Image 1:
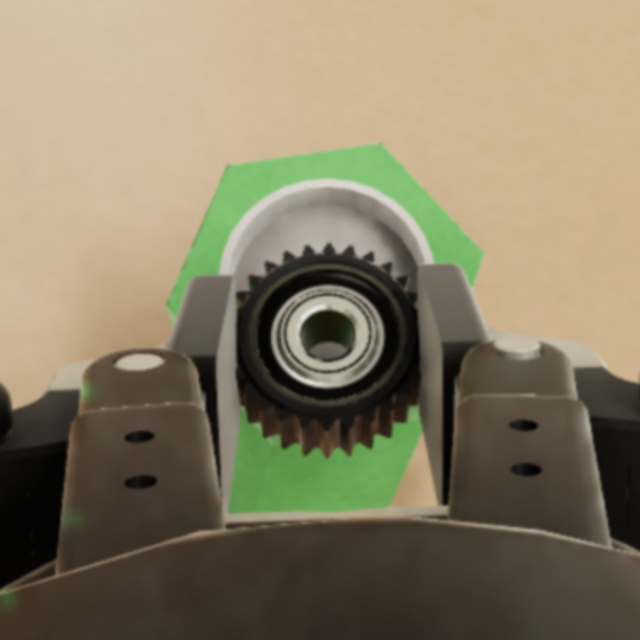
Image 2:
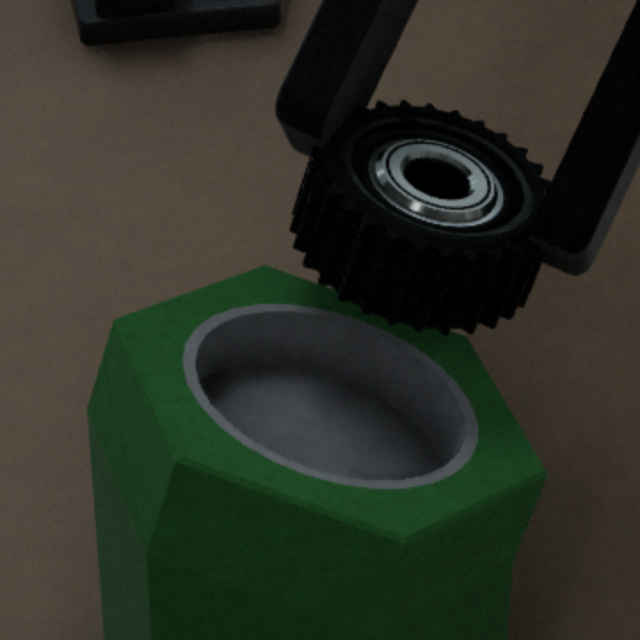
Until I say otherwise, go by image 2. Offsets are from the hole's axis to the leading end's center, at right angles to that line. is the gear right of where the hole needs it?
yes
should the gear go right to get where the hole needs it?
no
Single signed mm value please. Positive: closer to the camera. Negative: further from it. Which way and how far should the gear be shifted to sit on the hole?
17.4
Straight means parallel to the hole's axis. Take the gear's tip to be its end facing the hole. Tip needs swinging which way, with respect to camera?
Toward the camera.
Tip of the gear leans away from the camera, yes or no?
Yes
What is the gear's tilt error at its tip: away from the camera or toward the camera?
The tip is off by 7° away from the camera.
